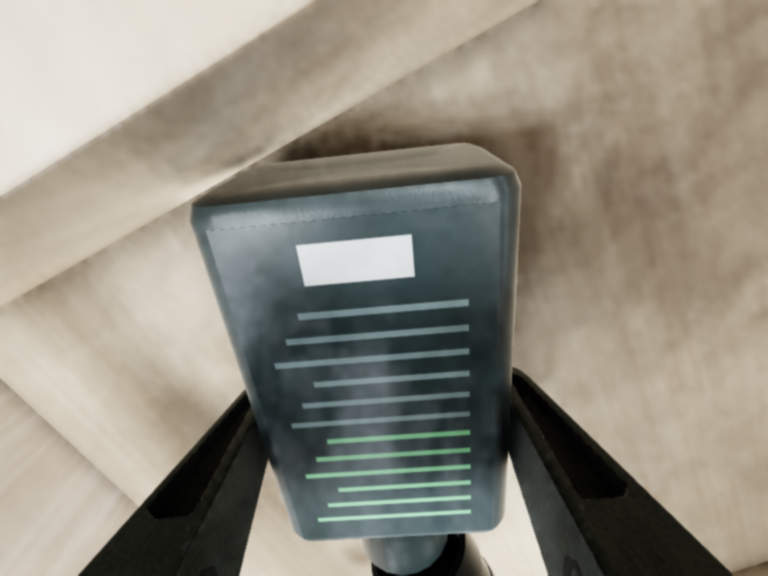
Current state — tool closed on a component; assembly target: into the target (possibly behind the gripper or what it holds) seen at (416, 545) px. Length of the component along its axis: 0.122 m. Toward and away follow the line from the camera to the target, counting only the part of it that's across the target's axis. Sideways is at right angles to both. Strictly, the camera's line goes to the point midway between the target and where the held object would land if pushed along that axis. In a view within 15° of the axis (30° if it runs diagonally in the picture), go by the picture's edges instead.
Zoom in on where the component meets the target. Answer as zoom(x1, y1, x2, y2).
zoom(20, 126, 470, 576)
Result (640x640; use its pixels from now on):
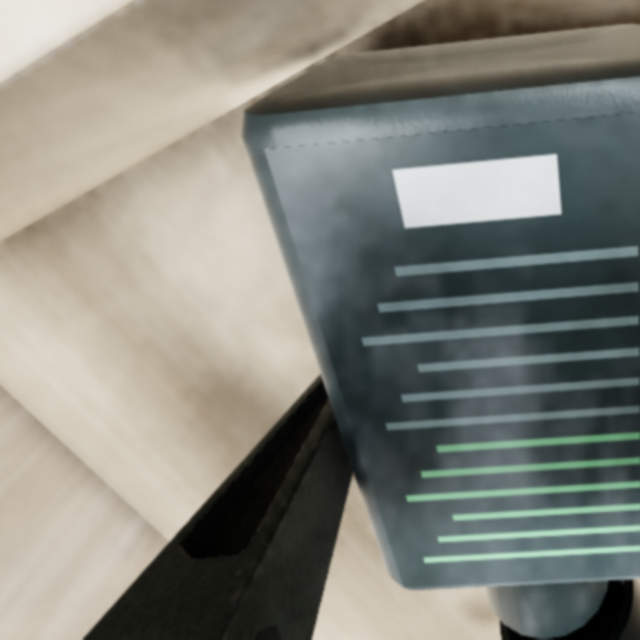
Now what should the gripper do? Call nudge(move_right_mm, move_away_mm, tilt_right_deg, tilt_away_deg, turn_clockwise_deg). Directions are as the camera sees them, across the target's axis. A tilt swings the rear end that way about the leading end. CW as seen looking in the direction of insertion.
nudge(-0.2, -1.8, -17, 14, 0)
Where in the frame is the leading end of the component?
[545, 570]
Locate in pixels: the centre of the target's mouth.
[563, 596]
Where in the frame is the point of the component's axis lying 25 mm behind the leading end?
[535, 500]
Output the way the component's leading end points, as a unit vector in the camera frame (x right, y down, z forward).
[0.10, 0.89, 0.45]
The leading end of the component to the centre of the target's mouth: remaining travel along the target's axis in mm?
8.6 mm
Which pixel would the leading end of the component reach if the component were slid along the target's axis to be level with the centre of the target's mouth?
[560, 590]
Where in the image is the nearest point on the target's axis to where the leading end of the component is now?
[548, 575]
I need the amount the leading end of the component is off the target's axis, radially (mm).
1.8
